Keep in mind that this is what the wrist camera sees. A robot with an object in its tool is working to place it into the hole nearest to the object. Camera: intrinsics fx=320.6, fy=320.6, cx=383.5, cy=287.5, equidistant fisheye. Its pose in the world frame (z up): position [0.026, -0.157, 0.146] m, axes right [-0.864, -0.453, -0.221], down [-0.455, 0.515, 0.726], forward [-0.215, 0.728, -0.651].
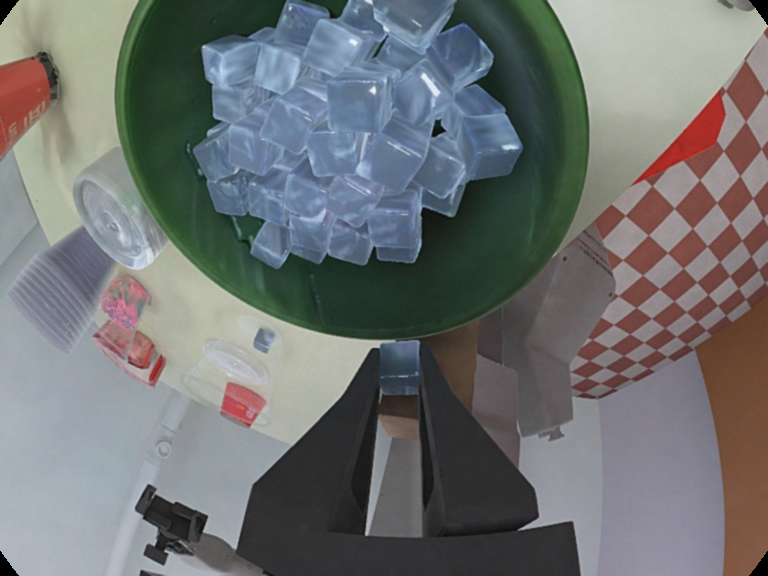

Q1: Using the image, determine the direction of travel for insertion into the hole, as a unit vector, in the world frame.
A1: [-0.61, 0.79, 0.00]
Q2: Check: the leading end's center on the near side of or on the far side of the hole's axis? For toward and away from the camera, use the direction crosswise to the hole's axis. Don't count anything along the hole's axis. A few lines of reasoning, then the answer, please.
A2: Leading end at (404, 377), hole at (422, 378)
Gap along the axis ≈ 9.1 mm
Pushed straight in, it lands at (407, 386)
Its miss has a component of 5.3 px to the near side
Scale that way ≈ 1.87 px/mm
Offset = 5.3 / 1.87 = 2.8 mm
Final answer: Near side
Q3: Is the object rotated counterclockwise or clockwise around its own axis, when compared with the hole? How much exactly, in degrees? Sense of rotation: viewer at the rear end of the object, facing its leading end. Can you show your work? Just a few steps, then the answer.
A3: Across its leading end, its midline runs from (384, 378) to (425, 376)
Matched to the hole, that would run from (384, 375) to (425, 379)
So it's rolled about 9° counterclockwise
Final answer: 9 deg counterclockwise
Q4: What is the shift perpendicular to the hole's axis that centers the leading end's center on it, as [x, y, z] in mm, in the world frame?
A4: [-5.1, -4.0, -5.4]
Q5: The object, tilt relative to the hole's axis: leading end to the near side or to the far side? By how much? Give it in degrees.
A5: 1 deg to the far side
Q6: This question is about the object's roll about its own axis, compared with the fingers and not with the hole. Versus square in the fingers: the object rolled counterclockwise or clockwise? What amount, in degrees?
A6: 1 deg clockwise
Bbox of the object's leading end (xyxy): [383, 359, 425, 396]
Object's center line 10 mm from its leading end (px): (401, 367)
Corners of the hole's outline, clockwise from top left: (406, 359), (445, 362), (440, 398), (398, 393)
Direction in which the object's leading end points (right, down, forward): [0.20, 0.67, 0.72]
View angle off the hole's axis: 28 deg
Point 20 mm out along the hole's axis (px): (419, 356)
